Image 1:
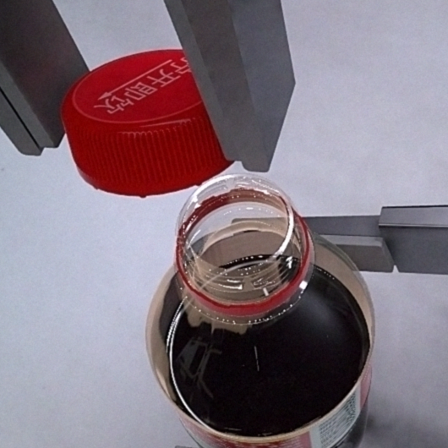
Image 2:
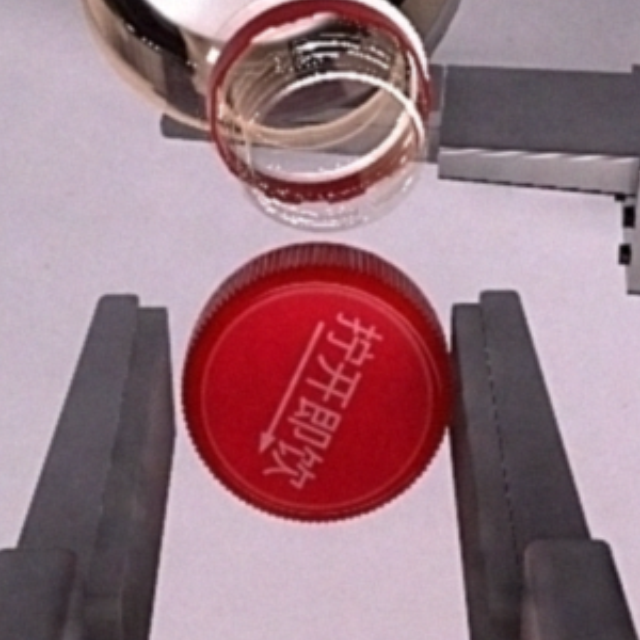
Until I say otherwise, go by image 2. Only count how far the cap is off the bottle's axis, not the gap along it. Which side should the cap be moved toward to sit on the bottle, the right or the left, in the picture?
right
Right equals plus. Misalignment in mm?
-8.6 mm
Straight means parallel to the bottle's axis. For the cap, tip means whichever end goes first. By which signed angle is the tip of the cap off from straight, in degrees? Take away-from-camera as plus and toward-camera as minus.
+24°
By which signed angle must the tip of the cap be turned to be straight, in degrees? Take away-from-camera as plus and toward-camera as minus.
-24°
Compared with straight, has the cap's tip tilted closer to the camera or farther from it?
Farther from the camera.
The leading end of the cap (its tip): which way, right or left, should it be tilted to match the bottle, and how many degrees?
Left, 4°
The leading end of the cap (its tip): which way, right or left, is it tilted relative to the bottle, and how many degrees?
Right, 4°
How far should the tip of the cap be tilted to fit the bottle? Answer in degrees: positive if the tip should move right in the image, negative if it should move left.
-4°
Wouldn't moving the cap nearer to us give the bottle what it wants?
Yes
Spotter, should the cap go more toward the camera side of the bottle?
Yes
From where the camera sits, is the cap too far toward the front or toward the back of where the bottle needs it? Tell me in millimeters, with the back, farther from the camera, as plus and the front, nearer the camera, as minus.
+4.6 mm
